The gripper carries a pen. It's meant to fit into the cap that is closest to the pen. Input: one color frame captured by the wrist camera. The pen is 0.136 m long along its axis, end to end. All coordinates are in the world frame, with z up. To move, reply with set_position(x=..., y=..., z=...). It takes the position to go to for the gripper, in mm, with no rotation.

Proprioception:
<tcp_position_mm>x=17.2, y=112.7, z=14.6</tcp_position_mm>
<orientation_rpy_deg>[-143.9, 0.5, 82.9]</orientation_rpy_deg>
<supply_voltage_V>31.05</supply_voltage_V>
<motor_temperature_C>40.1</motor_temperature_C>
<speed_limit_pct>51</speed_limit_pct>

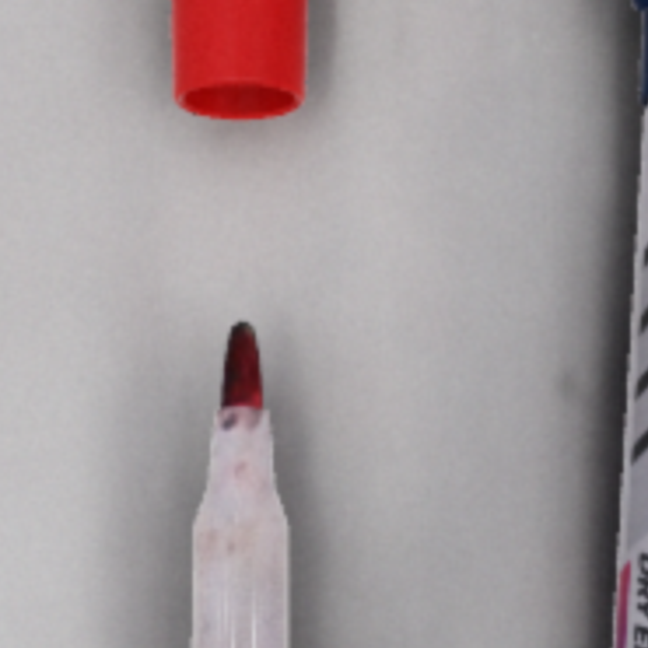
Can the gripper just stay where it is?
set_position(x=17.2, y=112.7, z=14.6)
